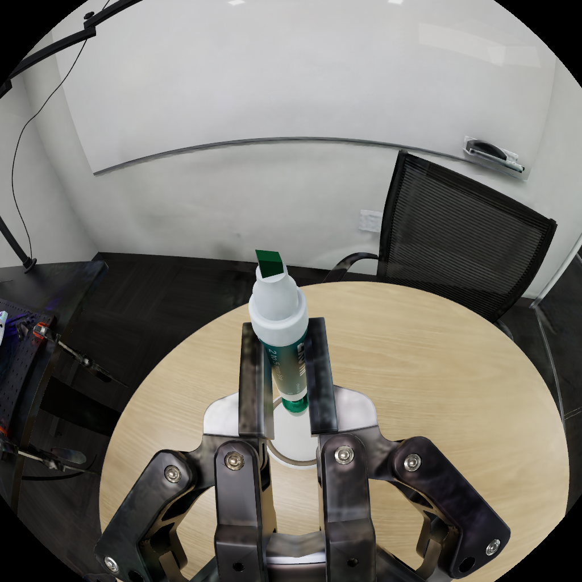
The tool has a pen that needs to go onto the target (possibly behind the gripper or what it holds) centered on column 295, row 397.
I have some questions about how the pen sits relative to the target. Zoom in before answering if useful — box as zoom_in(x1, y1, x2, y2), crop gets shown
zoom_in(240, 340, 340, 440)
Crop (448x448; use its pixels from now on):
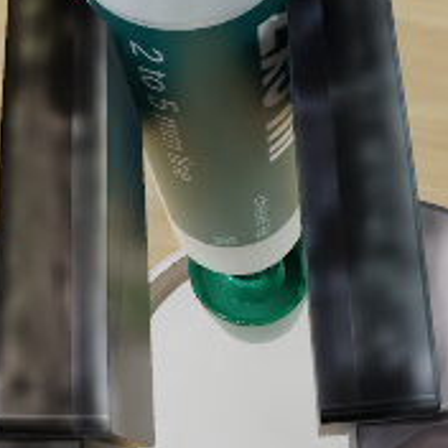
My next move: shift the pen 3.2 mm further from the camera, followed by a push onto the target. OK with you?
Not yet. That move goes the wrong way. Tilt the pen's rear end 4° further from the camera, pivoting on its lower end. Shift the pen 3.2 mm nearer to the camera. Then slide it straight on.
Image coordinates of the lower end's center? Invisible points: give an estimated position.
(237, 211)
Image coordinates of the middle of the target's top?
(248, 257)
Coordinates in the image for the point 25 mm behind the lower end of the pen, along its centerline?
(227, 160)
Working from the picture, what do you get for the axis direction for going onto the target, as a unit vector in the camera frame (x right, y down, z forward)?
[0.06, 0.65, 0.76]
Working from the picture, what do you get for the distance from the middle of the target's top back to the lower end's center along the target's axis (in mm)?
13.2
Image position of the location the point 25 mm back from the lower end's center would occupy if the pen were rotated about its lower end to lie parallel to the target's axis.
(225, 146)
